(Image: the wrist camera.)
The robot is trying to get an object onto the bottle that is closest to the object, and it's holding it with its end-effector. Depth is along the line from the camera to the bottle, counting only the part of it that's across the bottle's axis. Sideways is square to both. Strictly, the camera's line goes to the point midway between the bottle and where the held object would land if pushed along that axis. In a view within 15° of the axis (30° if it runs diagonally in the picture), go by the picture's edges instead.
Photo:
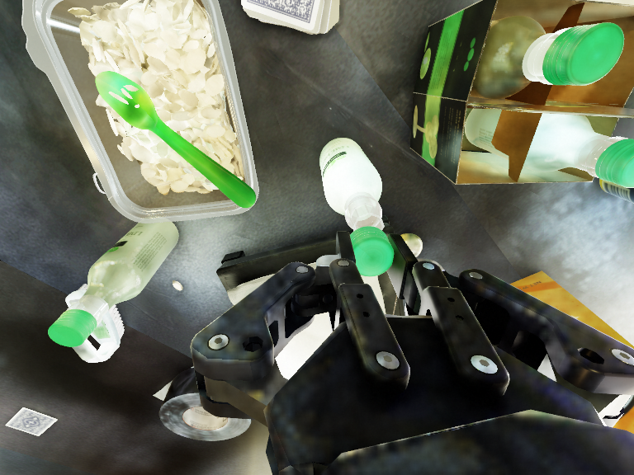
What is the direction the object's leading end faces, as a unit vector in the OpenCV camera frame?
[0.00, -0.41, 0.91]

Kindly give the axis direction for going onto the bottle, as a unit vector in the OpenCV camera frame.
[-0.04, -0.51, 0.86]

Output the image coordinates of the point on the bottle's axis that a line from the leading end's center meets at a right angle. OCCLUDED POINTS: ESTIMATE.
(372, 236)

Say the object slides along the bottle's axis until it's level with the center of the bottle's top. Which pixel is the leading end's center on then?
(363, 234)

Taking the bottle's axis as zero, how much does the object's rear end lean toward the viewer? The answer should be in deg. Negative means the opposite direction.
7

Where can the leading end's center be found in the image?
(366, 244)

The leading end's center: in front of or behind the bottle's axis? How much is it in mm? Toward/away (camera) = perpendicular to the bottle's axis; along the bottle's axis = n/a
Behind, 4 mm

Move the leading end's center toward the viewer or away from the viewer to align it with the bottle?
Toward

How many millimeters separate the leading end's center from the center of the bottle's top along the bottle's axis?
12 mm

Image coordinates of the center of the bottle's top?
(368, 226)

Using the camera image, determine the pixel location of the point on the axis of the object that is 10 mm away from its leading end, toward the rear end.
(369, 251)
